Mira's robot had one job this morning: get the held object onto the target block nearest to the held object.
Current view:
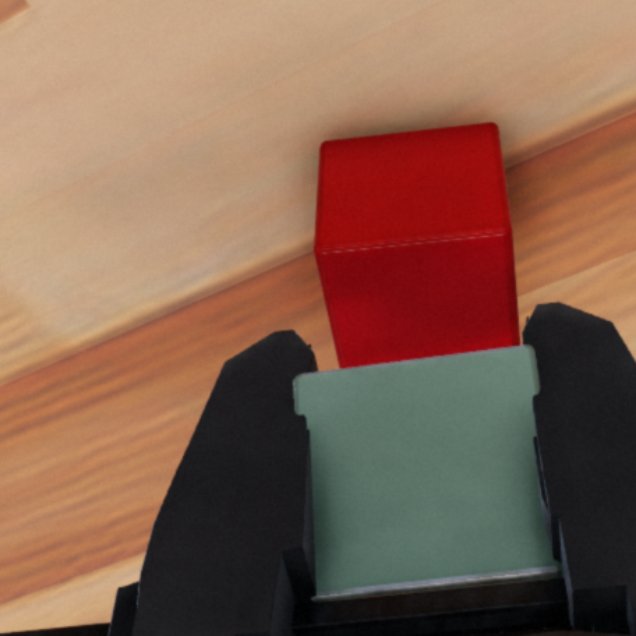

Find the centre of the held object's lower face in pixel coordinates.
(426, 409)

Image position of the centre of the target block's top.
(422, 313)

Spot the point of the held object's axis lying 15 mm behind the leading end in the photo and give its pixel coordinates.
(436, 517)

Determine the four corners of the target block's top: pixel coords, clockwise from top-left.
(311, 250), (513, 228), (523, 369), (342, 388)

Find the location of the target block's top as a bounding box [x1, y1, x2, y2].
[311, 228, 523, 388]

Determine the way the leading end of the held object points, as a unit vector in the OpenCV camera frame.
[-0.07, -0.88, 0.47]

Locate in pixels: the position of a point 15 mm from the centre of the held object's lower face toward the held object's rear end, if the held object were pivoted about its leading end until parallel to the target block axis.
(430, 498)

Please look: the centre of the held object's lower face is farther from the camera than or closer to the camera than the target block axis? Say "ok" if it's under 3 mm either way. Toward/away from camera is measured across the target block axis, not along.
closer

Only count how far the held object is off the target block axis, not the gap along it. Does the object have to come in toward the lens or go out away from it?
out

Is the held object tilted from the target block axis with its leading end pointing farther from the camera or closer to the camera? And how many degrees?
18° closer

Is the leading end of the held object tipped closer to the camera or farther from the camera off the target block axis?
closer

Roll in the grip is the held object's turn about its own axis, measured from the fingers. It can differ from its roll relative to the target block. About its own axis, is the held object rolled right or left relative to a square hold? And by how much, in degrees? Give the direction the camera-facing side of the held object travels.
1° left

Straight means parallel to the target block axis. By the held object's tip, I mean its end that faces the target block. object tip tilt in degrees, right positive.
-2
